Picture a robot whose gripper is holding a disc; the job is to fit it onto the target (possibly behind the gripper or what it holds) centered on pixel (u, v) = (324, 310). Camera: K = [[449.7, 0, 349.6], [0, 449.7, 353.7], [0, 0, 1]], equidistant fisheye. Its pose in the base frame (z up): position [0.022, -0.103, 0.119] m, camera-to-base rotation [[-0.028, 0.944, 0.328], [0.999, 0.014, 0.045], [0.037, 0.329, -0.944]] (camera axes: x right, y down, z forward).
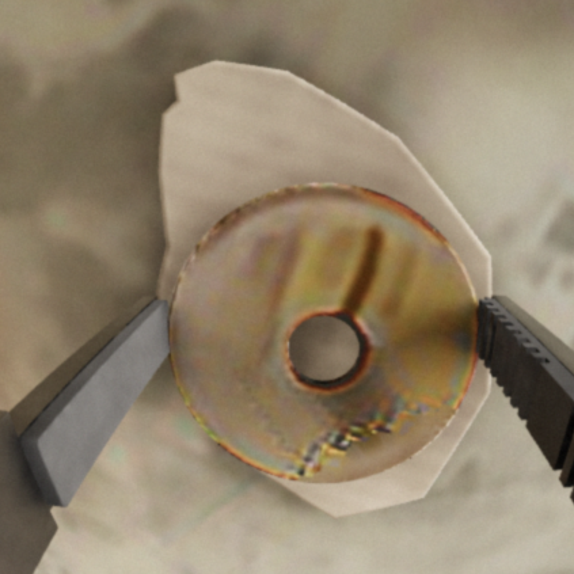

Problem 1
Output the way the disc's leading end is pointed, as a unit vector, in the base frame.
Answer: [0.00, -0.01, -1.00]
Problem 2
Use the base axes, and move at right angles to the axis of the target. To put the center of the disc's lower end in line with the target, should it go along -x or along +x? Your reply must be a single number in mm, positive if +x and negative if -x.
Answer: -4.4
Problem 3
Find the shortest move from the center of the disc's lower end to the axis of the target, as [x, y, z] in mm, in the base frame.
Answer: [-4.4, 0.0, 0.0]
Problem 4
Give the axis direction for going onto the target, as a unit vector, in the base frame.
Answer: [0.00, 0.00, -1.00]
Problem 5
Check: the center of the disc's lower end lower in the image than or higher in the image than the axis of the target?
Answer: Lower
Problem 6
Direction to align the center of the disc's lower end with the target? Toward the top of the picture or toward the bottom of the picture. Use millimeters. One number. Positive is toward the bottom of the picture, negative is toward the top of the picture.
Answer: -4.3
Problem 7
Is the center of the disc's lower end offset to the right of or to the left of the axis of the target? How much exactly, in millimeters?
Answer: 0.1 mm left
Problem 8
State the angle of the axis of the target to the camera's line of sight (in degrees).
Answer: 14
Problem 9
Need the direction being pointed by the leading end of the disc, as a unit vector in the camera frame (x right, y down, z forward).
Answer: [-0.05, -0.33, 0.94]
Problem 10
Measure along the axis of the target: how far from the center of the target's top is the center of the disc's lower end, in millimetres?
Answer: Hard to tell when looking along the axis: roughly 15 to 27 mm. A look from the side would help.
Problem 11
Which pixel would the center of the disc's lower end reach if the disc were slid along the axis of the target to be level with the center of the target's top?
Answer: (324, 327)
